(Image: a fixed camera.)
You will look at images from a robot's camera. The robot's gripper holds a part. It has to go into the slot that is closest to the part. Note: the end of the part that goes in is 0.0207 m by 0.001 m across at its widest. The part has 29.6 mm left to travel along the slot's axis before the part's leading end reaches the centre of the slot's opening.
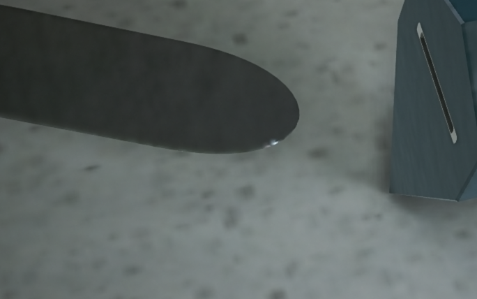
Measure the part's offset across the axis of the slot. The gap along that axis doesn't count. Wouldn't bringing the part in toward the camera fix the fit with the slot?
No
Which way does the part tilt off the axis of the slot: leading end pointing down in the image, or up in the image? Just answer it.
down
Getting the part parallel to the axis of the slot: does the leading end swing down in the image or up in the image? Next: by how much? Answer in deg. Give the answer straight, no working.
up, 23°
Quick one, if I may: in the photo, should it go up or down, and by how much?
Up, 1.8 mm
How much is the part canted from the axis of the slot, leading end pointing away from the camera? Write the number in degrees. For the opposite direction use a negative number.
-8
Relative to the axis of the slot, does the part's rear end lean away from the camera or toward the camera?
away
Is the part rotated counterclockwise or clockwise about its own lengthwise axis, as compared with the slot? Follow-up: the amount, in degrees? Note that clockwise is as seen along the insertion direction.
counterclockwise, 3°
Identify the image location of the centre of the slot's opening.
(436,82)
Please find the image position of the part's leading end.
(298,118)
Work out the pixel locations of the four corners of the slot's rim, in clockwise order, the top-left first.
(421,30), (454,129), (451,134), (419,37)
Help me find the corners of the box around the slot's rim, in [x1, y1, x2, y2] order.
[419, 30, 454, 134]
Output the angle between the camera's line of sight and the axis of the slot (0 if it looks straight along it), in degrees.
73°
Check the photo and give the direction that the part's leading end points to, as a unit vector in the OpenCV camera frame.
[0.97, 0.20, 0.14]
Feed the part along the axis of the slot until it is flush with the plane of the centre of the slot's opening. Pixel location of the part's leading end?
(442,90)
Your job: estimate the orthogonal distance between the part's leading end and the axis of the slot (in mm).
3.4 mm
